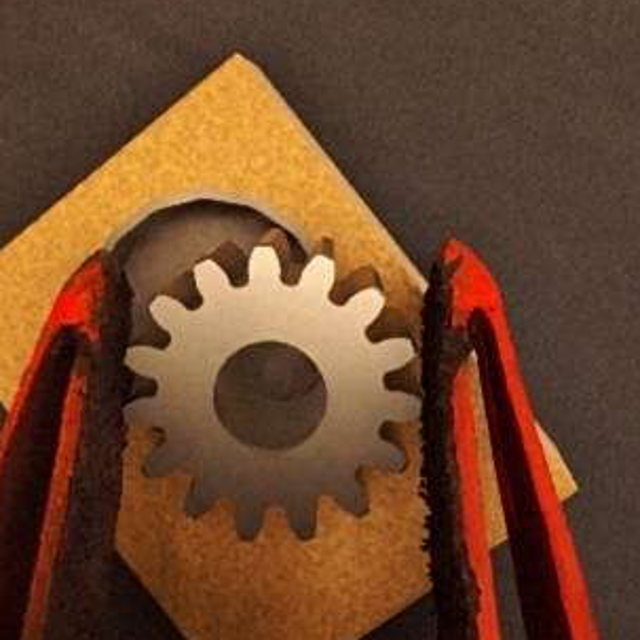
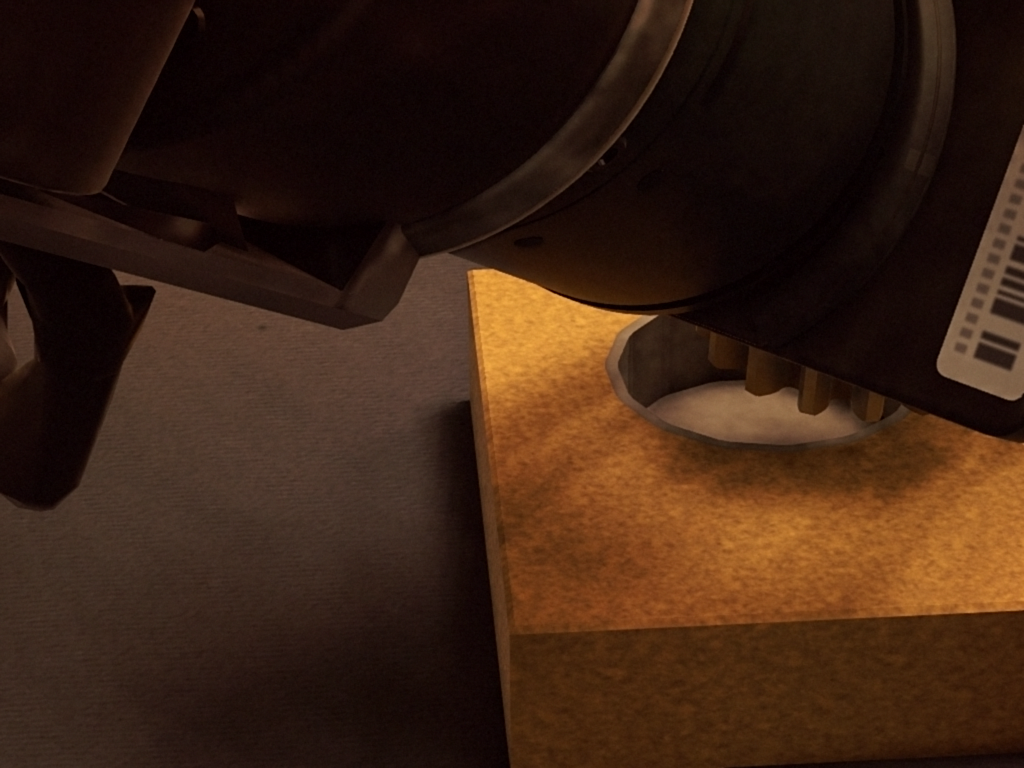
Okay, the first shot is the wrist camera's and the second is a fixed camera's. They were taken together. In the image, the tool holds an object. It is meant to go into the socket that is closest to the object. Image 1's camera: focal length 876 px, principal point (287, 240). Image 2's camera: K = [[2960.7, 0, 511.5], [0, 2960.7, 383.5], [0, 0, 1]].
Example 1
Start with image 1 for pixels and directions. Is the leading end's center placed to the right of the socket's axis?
yes
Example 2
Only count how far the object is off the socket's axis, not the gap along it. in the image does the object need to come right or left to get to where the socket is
left
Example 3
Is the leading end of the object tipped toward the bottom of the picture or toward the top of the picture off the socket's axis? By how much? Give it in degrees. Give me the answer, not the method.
0°
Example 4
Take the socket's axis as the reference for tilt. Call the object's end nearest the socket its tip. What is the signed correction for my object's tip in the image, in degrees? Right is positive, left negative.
4°
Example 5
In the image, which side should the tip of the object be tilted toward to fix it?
Right
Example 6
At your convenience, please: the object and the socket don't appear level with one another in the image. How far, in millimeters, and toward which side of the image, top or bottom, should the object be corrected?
Toward the top, 3.7 mm
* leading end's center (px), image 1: (281, 355)
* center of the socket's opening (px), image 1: (209, 319)
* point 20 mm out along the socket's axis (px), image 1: (182, 343)
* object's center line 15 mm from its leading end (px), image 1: (275, 378)
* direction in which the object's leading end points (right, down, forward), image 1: [0.06, -0.09, 0.99]
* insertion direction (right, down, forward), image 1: [0.12, -0.10, 0.99]
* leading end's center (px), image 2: (845, 340)
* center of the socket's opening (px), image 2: (766, 366)
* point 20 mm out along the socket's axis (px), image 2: (771, 246)
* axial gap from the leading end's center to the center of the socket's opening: 10.9 mm
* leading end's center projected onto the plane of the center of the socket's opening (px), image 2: (842, 405)
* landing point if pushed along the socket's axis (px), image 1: (289, 341)
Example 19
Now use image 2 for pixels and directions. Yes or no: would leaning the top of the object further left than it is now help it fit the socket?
yes
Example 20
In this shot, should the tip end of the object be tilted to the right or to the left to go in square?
It should be tilted to the right.
